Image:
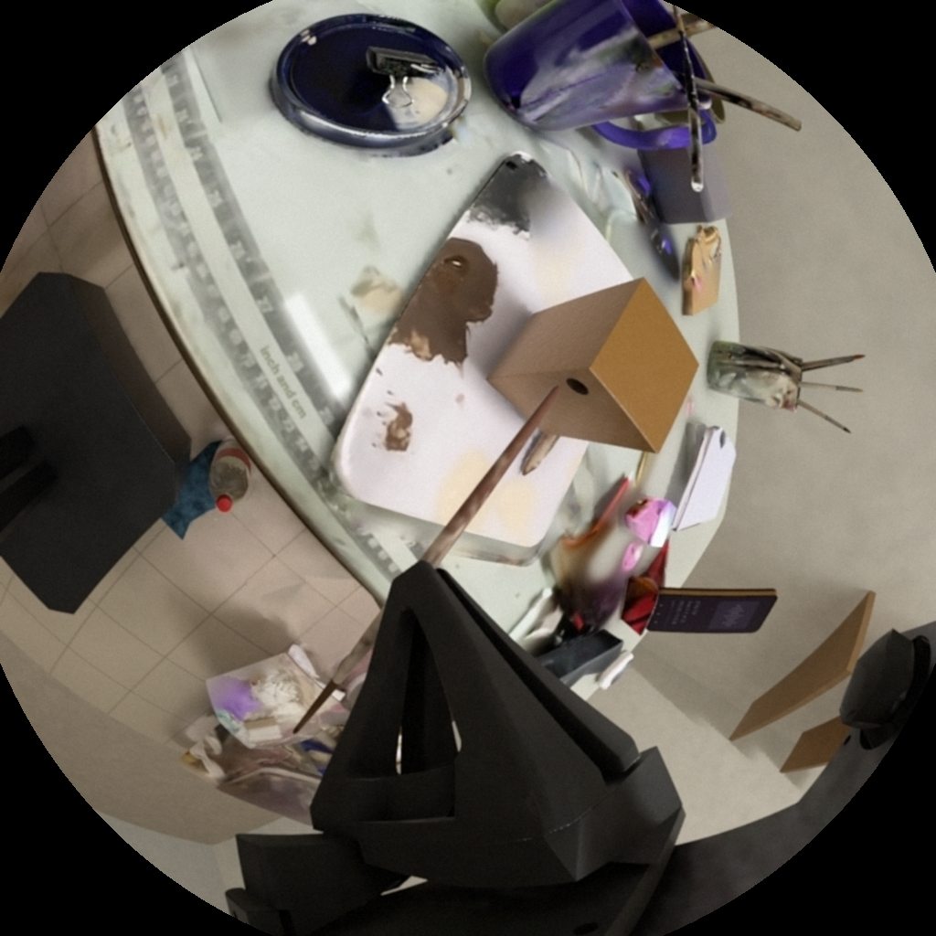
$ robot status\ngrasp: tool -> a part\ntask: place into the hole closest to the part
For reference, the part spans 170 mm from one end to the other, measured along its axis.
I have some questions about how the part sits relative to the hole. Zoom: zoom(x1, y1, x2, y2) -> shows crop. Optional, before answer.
zoom(480, 370, 600, 490)
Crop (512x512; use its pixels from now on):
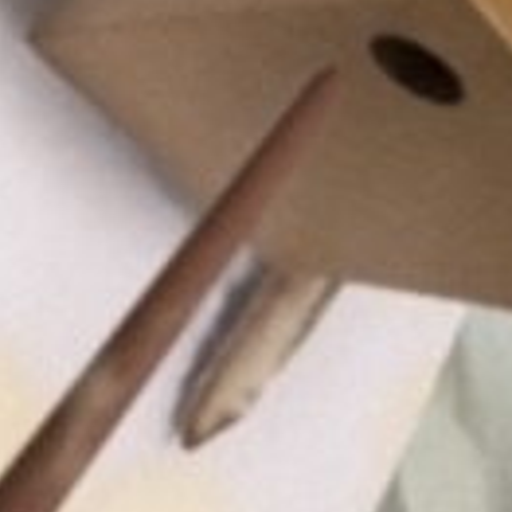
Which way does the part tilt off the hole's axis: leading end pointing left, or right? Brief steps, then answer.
Leading end at (337, 70)
30 mm back along its center line: (105, 391)
If it were straight, that would be at (120, 399)
The difference has a component of 17.8 px left
At about 14.05 px/mm, that's 17.8 / 14.05 = 1.3 mm
Its back end leans asin(1.3 / 30) = 2° that way, so its leading end points right
Answer: Right
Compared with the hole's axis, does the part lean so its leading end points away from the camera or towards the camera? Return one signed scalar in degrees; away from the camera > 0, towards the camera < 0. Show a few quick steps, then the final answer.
Leading end at (337, 70)
30 mm back along its center line: (105, 391)
If it were straight, that would be at (120, 399)
The difference has a component of 2.6 px away from the camera
At about 2.1 px/mm, that's 2.6 / 2.1 = 1.2 mm
Its back end leans asin(1.2 / 30) = 2° that way, so its leading end points towards the camera
Answer: -2
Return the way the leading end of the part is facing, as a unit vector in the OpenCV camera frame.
[0.60, -0.80, 0.03]
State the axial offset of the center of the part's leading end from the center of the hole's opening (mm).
3.7
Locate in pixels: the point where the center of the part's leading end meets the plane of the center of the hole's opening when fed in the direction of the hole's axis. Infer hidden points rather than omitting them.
(361, 33)
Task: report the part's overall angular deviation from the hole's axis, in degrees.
3
